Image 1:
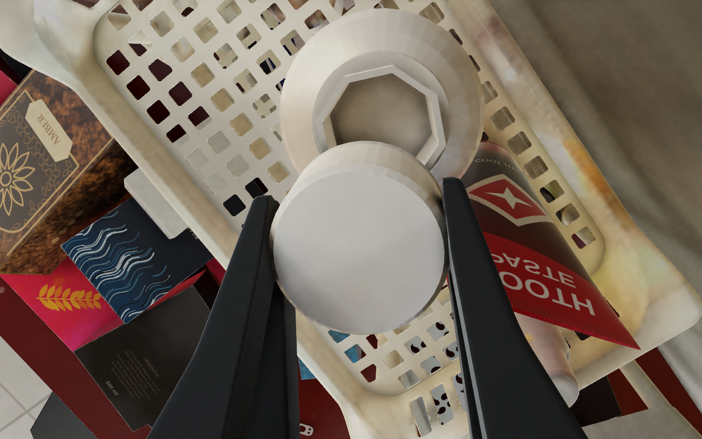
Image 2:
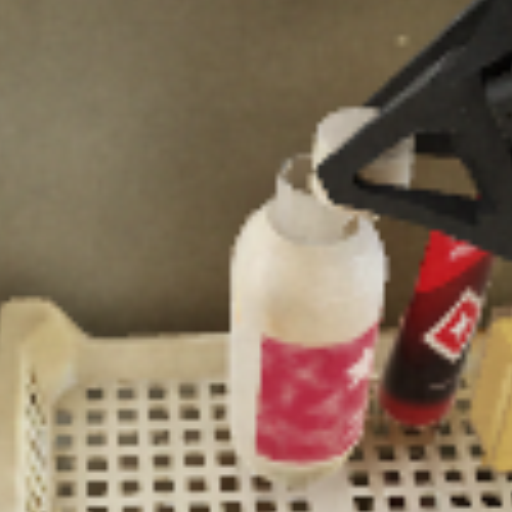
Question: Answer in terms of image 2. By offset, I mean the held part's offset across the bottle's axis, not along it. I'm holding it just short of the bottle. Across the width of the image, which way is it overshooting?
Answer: To the right.
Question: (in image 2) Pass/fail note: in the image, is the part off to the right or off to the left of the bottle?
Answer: Off to the right
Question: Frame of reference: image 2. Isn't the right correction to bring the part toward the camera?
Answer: No
